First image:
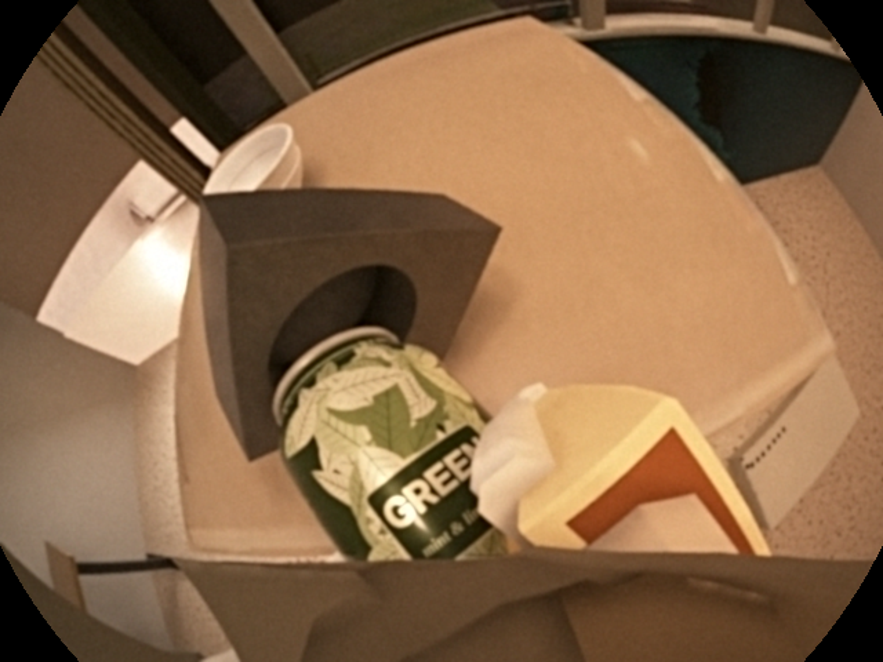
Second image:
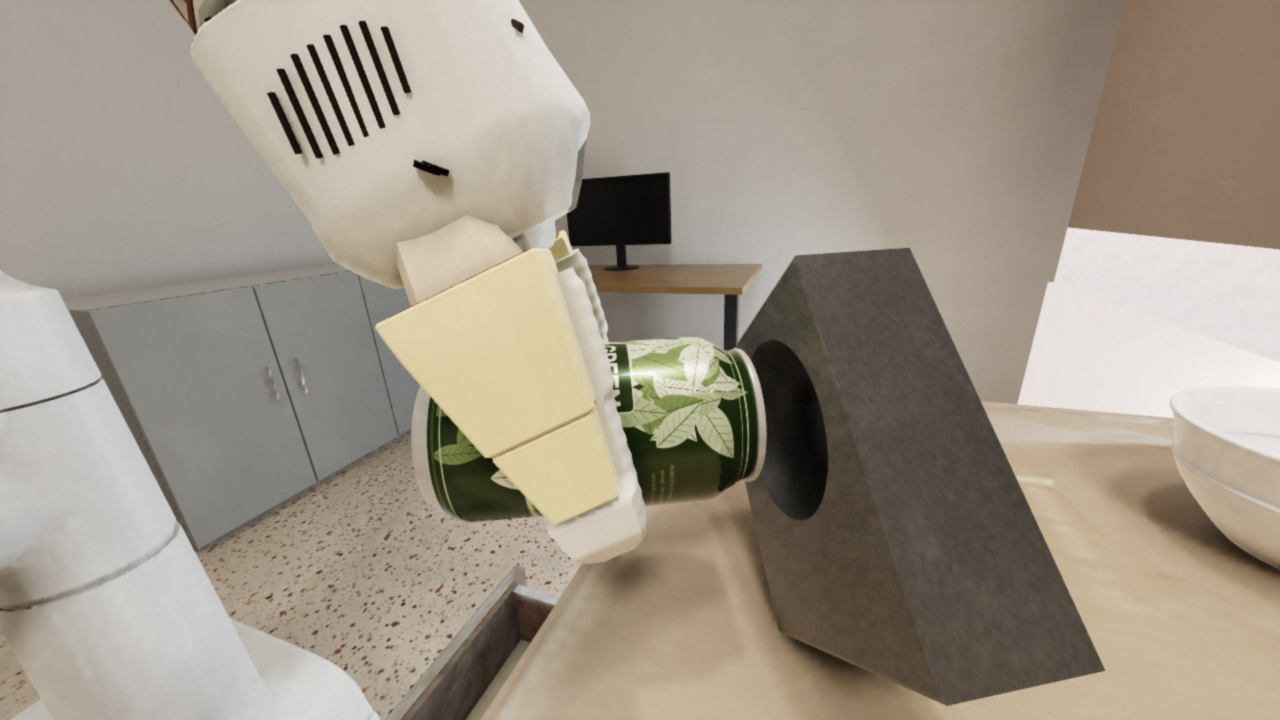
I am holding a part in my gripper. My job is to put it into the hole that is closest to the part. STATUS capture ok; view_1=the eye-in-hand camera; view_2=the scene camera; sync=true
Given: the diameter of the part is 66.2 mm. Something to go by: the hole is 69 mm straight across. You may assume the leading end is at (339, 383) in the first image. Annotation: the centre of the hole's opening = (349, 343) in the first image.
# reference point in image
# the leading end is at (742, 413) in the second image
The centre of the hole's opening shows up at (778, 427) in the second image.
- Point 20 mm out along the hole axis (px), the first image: (380, 377)
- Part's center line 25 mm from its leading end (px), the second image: (683, 418)
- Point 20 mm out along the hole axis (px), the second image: (729, 433)
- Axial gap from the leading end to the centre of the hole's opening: 9 mm
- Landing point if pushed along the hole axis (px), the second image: (764, 411)
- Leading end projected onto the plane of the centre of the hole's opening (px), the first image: (326, 367)
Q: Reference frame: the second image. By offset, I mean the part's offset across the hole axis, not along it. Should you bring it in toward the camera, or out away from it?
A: In toward the camera
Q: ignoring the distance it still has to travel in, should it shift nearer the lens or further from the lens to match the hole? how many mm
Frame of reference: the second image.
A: nearer the lens, 11 mm
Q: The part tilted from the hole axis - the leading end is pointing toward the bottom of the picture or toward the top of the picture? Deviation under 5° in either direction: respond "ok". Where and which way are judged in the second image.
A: ok
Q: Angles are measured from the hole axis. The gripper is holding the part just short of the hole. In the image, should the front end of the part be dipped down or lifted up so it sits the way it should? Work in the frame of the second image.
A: up
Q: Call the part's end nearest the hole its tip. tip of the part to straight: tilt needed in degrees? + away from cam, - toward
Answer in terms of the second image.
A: +3°
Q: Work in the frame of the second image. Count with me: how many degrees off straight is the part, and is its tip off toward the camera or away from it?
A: 3 degrees, toward the camera.
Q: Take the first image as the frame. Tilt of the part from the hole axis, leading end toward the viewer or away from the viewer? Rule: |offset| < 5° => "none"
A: none
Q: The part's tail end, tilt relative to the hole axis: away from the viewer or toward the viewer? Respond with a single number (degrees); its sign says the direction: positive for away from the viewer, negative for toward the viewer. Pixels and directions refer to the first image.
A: 0
